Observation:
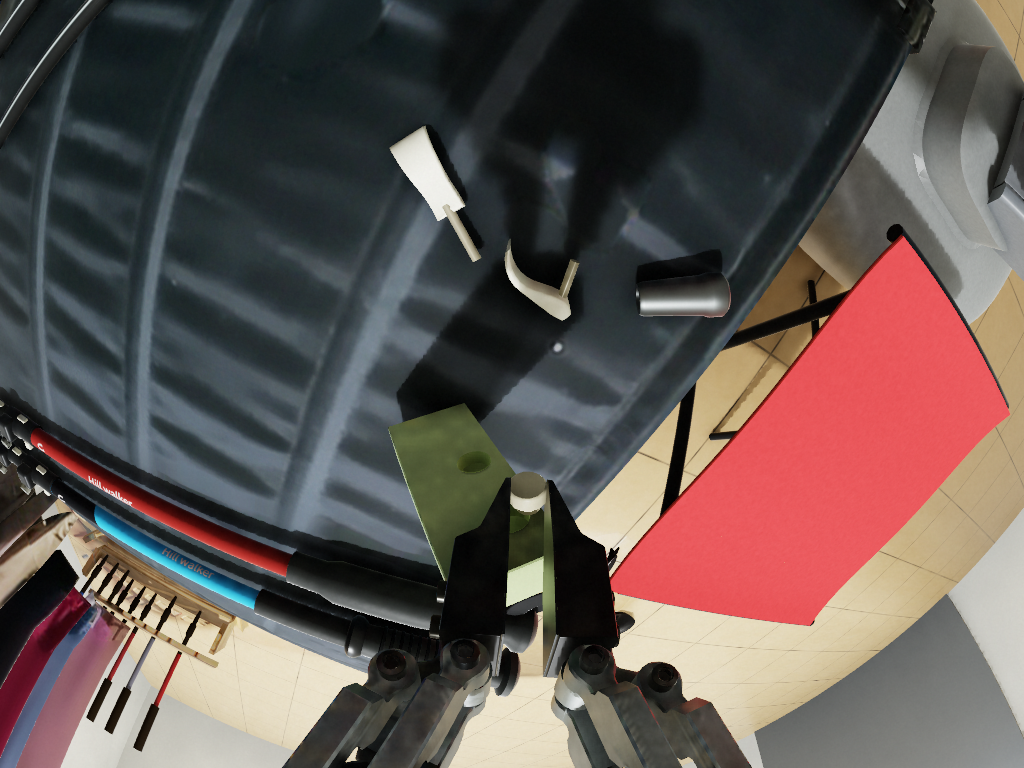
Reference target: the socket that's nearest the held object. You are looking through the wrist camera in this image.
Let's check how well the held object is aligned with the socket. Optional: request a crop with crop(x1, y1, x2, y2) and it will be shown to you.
crop(470, 440, 630, 600)
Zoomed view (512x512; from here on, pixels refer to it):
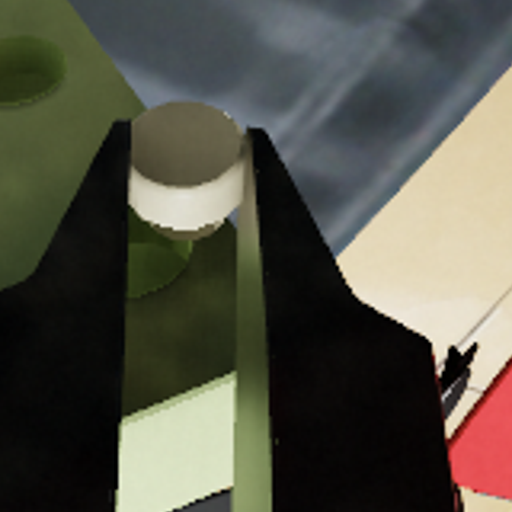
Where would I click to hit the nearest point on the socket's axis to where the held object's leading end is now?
[118, 210]
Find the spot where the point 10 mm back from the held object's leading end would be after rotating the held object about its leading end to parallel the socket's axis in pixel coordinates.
[176, 132]
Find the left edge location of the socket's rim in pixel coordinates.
[58, 258]
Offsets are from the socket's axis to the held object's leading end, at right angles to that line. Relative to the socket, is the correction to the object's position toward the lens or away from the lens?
Away from the lens
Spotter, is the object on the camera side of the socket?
Yes
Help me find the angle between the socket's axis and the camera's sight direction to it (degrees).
45°
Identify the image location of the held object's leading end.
[186, 208]
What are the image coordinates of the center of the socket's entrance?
[125, 249]
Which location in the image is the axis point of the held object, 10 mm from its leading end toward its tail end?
[183, 143]
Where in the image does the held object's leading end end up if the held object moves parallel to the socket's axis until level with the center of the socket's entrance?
[191, 247]
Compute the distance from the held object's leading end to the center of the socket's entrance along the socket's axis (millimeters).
5.6 mm
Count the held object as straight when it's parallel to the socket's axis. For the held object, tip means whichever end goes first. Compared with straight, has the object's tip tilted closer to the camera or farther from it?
Farther from the camera.
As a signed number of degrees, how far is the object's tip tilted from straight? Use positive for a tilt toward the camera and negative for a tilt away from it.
-9°
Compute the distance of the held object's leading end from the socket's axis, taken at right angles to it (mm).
6.7 mm
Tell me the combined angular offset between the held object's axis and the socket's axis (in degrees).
9°
